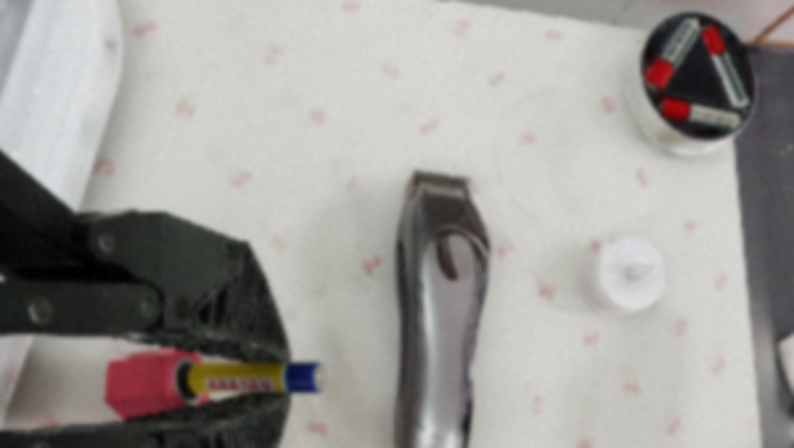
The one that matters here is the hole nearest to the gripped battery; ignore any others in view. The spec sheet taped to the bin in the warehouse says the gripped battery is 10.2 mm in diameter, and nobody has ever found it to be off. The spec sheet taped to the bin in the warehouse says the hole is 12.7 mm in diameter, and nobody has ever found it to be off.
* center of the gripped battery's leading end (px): (196, 378)
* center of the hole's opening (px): (189, 381)
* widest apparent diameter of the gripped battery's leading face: 31 px
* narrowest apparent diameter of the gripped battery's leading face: 20 px
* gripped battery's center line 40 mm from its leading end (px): (309, 377)
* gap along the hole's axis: 3.9 mm
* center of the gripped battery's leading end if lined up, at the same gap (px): (199, 379)
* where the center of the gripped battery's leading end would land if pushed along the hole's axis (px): (185, 379)
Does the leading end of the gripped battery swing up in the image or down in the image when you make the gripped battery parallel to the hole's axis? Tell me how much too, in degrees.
down, 6.4°
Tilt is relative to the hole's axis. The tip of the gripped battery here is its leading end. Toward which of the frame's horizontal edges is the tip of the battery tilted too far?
Toward the top edge
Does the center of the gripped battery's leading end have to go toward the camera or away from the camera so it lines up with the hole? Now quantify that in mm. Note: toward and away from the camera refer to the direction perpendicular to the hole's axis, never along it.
away, 1.6 mm
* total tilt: 6.6°
